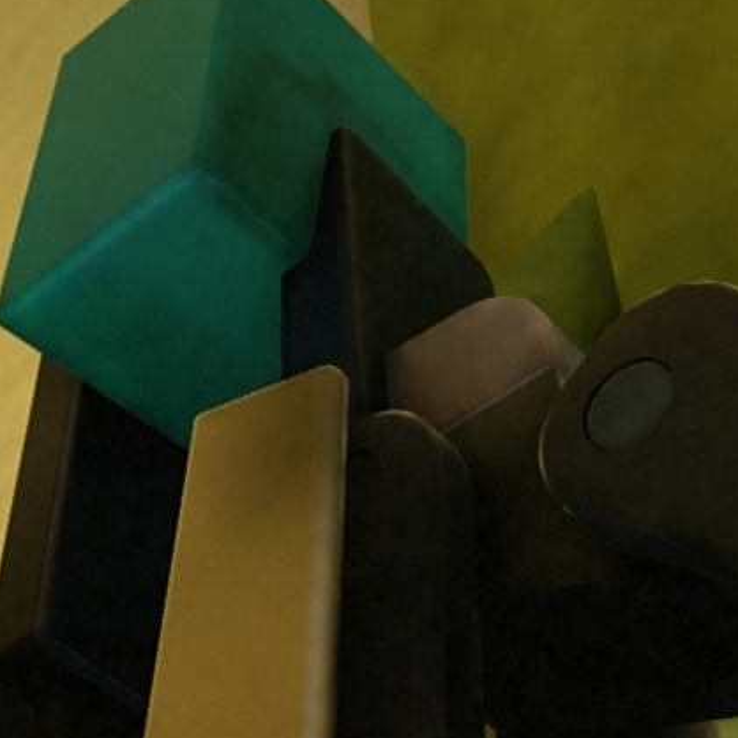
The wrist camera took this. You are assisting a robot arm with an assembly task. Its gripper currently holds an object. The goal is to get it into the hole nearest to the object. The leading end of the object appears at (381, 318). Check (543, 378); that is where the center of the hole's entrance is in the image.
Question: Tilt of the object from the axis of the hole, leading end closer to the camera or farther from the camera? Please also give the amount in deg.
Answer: farther, 2°

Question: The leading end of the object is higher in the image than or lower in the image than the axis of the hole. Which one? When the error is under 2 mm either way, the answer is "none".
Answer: none

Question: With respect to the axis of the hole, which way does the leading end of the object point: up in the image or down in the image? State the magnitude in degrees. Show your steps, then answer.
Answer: Leading end at (381, 318)
30 mm back along its center line: (150, 131)
If it were straight, that would be at (102, 208)
The difference has a component of 89.7 px up in the image
At about 12.28 px/mm, that's 89.7 / 12.28 = 7.3 mm
Its back end leans asin(7.3 / 30) = 14° that way, so its leading end points down in the image
=> down, 14°

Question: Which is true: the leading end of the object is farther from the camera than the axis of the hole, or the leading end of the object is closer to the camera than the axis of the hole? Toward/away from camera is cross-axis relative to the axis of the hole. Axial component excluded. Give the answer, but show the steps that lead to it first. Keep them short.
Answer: Leading end at (381, 318), hole at (543, 378)
Gap along the axis ≈ 23.9 mm
Pushed straight in, it lands at (558, 388)
Its miss has a component of 17.7 px closer to the camera
Scale that way ≈ 6.64 px/mm
Offset = 17.7 / 6.64 = 2.7 mm
=> closer
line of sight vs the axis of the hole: 48°
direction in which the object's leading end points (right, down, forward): [0.62, 0.55, 0.56]
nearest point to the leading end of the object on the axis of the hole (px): (367, 308)
